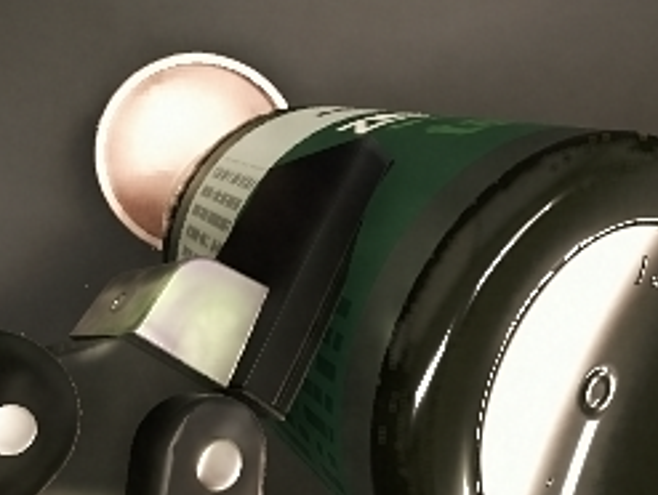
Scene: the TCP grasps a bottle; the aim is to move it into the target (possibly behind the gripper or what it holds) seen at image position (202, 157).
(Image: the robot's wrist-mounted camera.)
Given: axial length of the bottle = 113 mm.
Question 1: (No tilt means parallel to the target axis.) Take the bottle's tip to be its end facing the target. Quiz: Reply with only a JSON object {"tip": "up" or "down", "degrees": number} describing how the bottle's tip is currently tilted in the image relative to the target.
{"tip": "up", "degrees": 4}

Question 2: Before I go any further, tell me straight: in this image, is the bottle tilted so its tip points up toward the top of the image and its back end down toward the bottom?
Yes

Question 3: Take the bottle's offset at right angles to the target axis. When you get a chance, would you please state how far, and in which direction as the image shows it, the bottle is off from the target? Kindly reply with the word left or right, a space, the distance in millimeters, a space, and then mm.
right 11.9 mm

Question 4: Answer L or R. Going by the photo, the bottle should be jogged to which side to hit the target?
L

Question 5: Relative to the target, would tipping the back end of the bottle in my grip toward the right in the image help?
No

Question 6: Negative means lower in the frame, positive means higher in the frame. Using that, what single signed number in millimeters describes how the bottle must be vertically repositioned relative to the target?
+17.6 mm

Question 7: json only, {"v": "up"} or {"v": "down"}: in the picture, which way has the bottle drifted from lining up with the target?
{"v": "down"}
